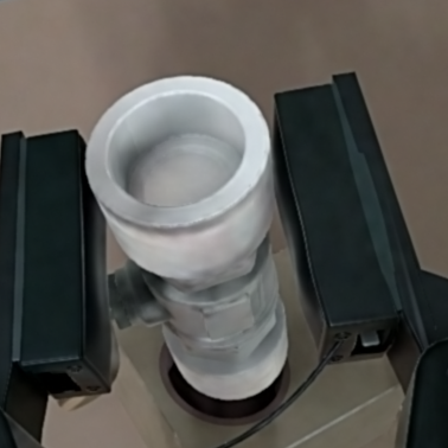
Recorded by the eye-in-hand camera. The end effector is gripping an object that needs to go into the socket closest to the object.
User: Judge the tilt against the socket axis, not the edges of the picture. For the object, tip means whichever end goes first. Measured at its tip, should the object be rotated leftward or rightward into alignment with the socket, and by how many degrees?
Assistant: Leftward, 8.9°
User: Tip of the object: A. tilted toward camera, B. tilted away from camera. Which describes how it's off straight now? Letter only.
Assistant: B
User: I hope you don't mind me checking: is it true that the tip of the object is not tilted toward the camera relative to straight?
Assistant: Yes
